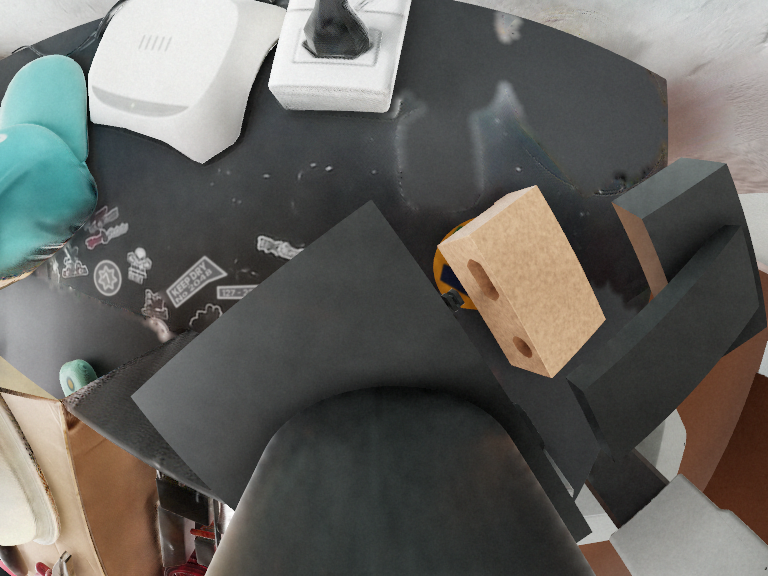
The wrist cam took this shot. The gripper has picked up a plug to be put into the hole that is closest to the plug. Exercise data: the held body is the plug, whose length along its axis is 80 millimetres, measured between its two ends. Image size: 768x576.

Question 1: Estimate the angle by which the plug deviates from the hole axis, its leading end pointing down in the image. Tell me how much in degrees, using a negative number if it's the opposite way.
-1

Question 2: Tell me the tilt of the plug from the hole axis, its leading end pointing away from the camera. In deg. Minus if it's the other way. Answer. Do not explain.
0

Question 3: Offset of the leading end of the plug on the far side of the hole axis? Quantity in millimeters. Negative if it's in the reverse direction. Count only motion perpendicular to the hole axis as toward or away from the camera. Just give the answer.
2.0

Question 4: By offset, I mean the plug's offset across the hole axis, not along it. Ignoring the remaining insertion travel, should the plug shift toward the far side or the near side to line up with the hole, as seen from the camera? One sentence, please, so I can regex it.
It should shift toward the near side.
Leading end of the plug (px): (457, 296)
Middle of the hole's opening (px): (482, 280)
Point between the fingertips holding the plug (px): (384, 352)
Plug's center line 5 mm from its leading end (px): (449, 302)
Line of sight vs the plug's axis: 70°
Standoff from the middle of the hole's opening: 15.8 mm
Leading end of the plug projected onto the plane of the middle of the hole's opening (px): (479, 278)
